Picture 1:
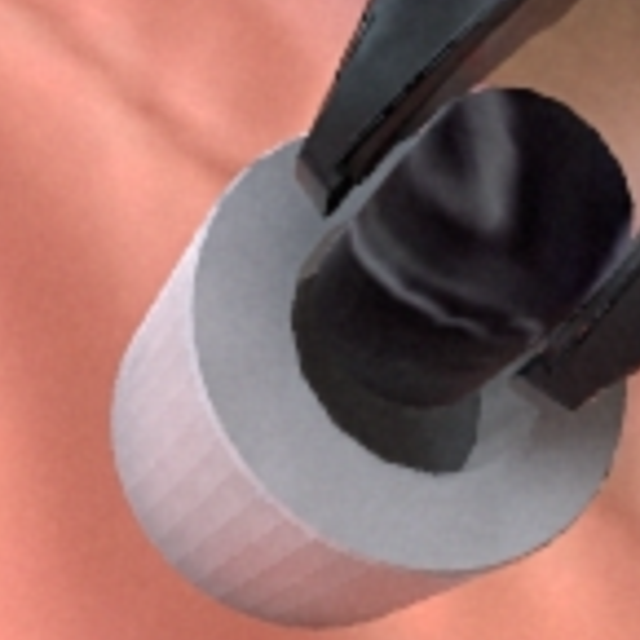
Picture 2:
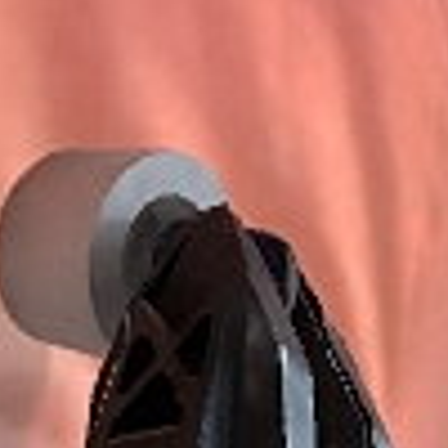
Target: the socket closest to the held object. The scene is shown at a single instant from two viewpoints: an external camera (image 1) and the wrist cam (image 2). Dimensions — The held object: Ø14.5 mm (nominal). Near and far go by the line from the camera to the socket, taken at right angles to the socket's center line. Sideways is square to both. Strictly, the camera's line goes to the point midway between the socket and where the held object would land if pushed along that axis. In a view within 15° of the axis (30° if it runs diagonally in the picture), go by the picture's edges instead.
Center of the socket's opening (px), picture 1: (428, 336)
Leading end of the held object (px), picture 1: (410, 312)
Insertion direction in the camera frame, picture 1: [-0.47, 0.29, 0.84]
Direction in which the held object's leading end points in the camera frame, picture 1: [-0.48, 0.34, 0.81]
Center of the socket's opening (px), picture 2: (169, 258)
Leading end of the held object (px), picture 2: (183, 263)
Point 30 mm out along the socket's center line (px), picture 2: (321, 278)
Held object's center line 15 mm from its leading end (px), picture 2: (253, 278)
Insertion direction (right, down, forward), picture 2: [-0.70, 0.09, 0.71]
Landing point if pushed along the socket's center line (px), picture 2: (178, 262)
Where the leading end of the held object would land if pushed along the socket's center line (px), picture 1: (403, 318)
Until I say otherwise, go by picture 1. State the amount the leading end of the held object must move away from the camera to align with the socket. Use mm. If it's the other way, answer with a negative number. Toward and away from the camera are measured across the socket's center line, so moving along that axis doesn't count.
+0.5
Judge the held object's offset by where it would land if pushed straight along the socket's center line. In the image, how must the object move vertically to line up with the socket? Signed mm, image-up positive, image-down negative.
-2.2 mm
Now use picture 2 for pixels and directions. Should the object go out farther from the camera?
No
